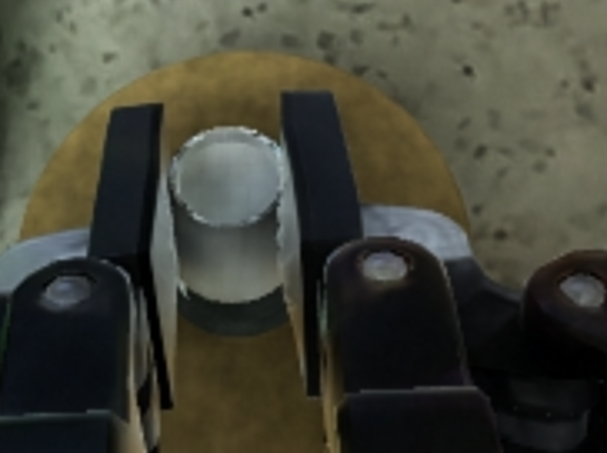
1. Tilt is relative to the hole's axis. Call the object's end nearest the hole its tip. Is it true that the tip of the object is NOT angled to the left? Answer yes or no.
no

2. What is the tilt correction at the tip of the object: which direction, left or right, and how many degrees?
Right, 5°

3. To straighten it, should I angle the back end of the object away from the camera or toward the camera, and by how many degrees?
Toward the camera, 9 degrees

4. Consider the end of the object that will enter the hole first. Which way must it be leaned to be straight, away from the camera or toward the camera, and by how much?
Away from the camera, 9°

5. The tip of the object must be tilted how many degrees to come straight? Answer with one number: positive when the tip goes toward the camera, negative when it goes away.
-9°
